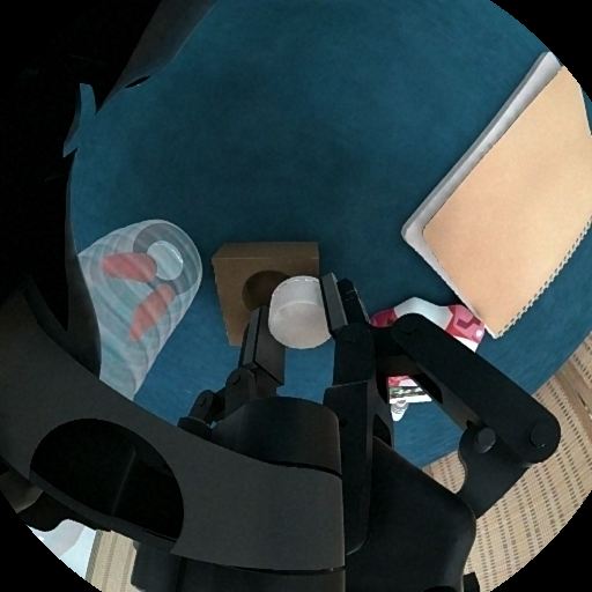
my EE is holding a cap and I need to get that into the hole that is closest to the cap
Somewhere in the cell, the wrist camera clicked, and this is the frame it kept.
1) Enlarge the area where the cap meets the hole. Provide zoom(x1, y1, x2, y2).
zoom(200, 210, 400, 410)
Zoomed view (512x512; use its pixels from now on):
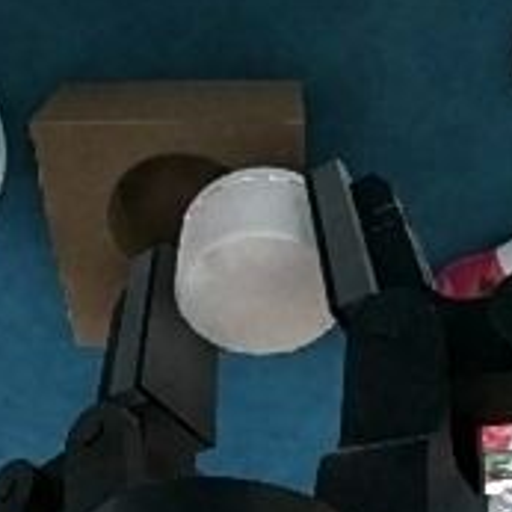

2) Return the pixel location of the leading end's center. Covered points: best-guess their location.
[260, 232]

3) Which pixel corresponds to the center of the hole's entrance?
[182, 221]

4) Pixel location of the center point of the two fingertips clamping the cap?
[258, 261]

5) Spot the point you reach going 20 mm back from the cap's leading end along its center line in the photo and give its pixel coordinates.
[263, 300]

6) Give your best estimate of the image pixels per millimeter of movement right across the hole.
4.6

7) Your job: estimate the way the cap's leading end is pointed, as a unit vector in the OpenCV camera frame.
[-0.01, -0.60, 0.80]

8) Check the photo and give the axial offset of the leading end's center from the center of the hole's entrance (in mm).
5.7 mm

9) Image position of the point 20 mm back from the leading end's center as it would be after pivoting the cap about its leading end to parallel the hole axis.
[258, 293]

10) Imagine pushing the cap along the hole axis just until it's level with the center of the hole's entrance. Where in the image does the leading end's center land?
[261, 218]

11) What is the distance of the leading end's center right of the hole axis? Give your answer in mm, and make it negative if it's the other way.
16.8

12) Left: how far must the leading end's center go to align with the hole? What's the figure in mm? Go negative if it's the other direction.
16.8

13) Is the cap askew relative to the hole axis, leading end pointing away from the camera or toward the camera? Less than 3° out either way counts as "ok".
Toward

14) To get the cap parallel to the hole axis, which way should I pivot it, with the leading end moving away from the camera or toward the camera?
Away

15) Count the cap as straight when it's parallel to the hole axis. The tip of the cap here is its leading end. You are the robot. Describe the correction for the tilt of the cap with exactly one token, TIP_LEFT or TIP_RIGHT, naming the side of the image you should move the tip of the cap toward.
TIP_RIGHT

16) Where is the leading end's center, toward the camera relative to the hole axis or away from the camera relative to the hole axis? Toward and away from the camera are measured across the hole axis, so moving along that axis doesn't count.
Toward

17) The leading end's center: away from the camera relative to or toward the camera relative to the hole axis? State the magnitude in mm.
Toward, 3.8 mm
